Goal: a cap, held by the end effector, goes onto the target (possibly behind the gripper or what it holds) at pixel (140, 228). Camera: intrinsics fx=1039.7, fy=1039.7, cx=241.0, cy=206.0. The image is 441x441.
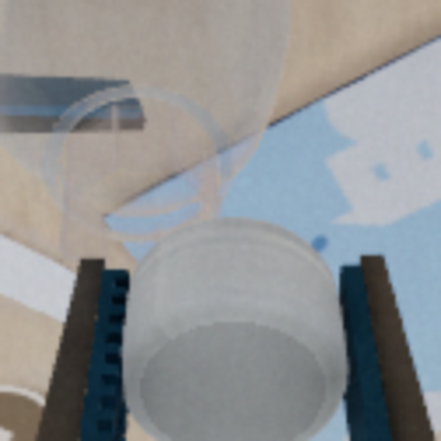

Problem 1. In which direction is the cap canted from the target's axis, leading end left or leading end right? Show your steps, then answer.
Leading end at x=232, y=293
20 mm back along its center line: x=233, y=383
If it were straight, that would be at x=246, y=385
The difference has a component of 12.8 px left
At about 7.04 px/mm, that's 12.8 / 7.04 = 1.8 mm
Its tail end leans asin(1.8 / 20) = 5° that way, so its leading end points right
Answer: right
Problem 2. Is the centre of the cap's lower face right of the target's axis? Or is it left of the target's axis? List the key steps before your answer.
Leading end at x=232, y=293, target at x=140, y=228
Gap along the axis ≈ 12.6 mm
Pushed straight on, it lands at x=224, y=245
Its miss has a component of 82.3 px right
Scale that way ≈ 6.05 px/mm
Offset = 82.3 / 6.05 = 13.6 mm
Answer: right
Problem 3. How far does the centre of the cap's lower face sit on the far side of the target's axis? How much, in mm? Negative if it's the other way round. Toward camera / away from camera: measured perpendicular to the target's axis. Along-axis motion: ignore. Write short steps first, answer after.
Leading end at x=232, y=293, target at x=140, y=228
Gap along the axis ≈ 12.6 mm
Pushed straight on, it lands at x=224, y=245
Its miss has a component of 24.6 px away from the camera
Scale that way ≈ 4.79 px/mm
Offset = 24.6 / 4.79 = 5.1 mm
Answer: 5.1
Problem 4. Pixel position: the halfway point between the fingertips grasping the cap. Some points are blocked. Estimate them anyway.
x=232, y=302
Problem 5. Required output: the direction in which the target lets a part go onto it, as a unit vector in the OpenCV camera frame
[-0.11, -0.58, 0.81]
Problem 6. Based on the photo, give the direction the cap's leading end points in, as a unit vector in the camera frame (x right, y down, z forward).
[-0.01, -0.56, 0.83]
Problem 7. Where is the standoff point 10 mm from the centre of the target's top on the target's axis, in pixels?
x=142, y=267
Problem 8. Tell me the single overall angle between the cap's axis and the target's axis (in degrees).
6 degrees
